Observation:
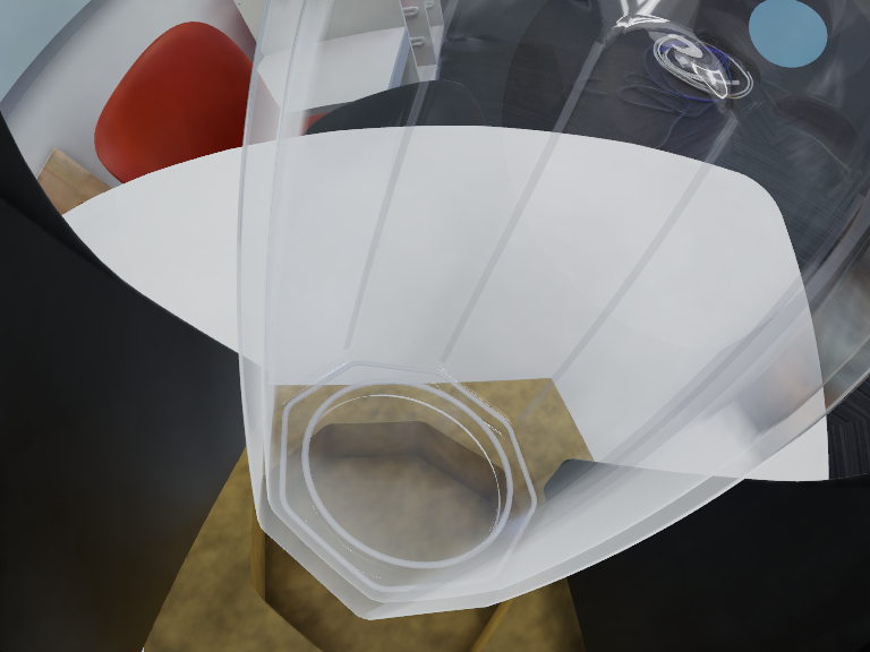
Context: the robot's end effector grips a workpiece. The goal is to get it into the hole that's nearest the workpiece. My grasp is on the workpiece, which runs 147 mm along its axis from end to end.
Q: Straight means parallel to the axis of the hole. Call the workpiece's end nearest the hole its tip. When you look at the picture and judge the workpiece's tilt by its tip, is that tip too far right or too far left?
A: The tip is too far left.
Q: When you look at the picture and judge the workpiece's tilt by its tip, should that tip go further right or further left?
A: The tip should go further right.
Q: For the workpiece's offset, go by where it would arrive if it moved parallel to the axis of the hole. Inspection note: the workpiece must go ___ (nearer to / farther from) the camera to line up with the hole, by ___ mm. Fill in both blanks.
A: Nearer to, 8.0 mm
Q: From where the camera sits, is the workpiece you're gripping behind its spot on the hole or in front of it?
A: Behind
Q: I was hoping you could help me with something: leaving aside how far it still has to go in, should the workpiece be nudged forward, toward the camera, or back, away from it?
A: forward
